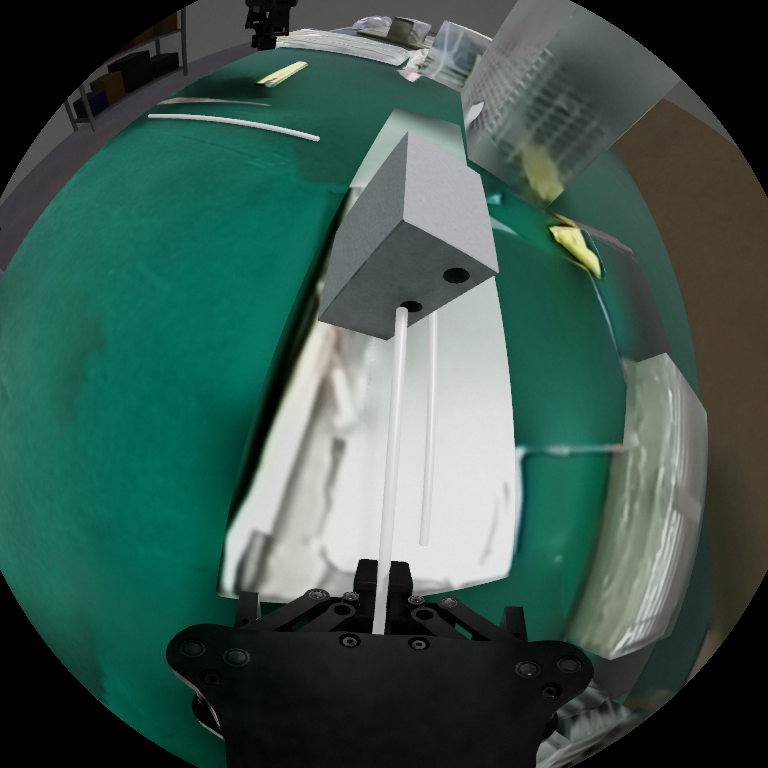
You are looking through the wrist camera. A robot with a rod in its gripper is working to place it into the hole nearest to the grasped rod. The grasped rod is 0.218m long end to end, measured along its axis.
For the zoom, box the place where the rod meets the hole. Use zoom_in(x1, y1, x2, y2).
zoom_in(350, 250, 450, 350)
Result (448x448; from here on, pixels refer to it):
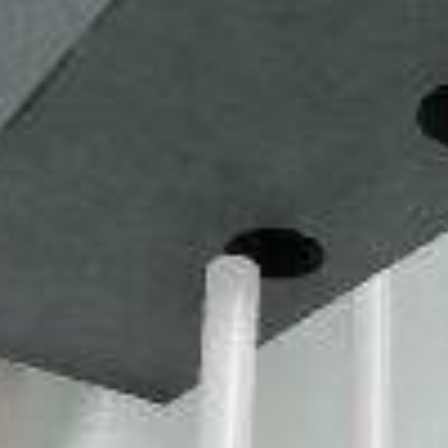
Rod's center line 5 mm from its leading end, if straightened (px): (230, 312)
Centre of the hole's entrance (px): (275, 254)
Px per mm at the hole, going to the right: 11.0
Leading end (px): (233, 263)
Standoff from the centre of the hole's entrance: 2.9 mm
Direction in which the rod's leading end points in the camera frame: [0.07, -0.98, 0.20]
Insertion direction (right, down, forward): [0.08, -0.96, 0.26]
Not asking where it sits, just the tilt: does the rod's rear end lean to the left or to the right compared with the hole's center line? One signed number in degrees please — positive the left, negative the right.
0
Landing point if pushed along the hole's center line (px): (235, 235)
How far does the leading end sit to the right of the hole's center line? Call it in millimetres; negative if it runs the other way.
-3.7
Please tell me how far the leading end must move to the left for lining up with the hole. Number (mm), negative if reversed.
-3.7
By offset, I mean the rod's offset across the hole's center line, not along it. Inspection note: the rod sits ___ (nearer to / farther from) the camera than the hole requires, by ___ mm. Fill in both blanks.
Nearer to, 2.9 mm
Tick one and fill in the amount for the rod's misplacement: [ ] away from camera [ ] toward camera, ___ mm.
Toward camera, 2.9 mm
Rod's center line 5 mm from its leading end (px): (230, 314)
